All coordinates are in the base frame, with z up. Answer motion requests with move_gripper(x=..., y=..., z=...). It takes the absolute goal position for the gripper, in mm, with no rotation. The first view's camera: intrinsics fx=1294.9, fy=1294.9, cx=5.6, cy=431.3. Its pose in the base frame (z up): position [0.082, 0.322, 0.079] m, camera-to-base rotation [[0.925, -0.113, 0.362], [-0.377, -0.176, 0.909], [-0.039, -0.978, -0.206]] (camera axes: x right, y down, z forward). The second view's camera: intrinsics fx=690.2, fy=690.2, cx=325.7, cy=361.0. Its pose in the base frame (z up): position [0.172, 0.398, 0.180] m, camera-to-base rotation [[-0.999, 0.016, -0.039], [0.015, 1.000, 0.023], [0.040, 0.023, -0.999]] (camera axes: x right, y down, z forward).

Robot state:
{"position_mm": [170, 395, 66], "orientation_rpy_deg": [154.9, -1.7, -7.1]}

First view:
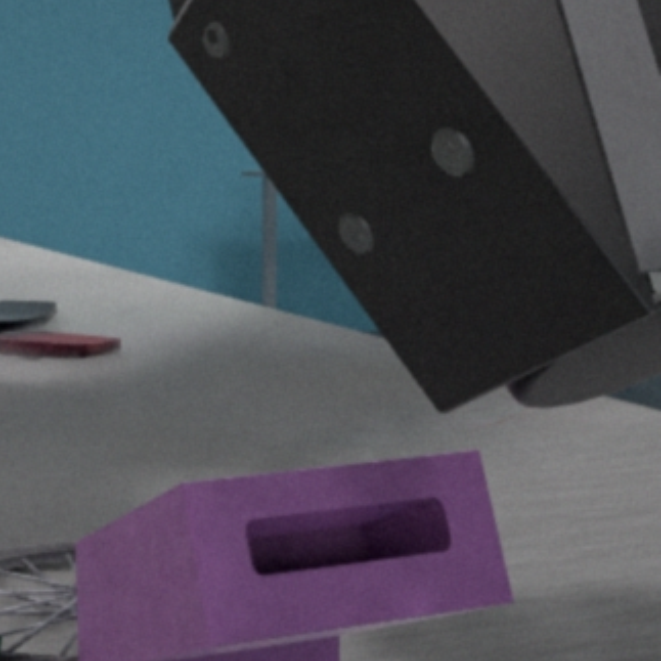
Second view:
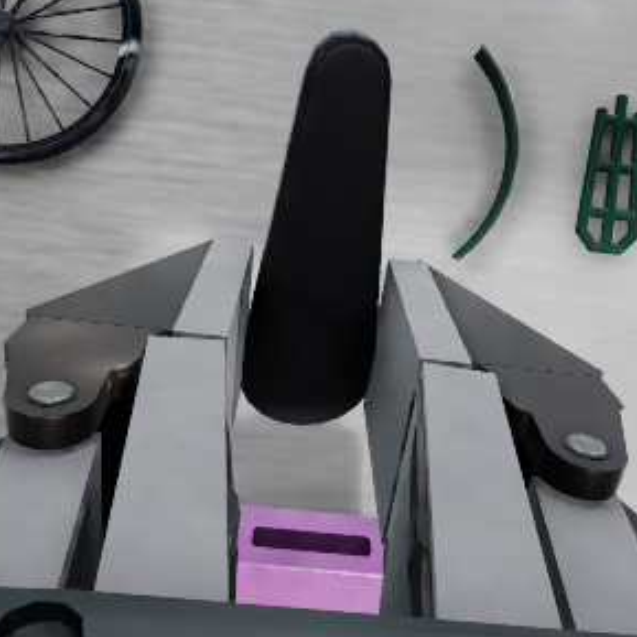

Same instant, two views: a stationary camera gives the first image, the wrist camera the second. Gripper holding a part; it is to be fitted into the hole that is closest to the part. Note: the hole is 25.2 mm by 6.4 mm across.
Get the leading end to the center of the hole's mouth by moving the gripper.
move_gripper(x=168, y=423, z=45)

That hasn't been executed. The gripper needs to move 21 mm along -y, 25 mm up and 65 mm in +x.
move_gripper(x=235, y=374, z=91)
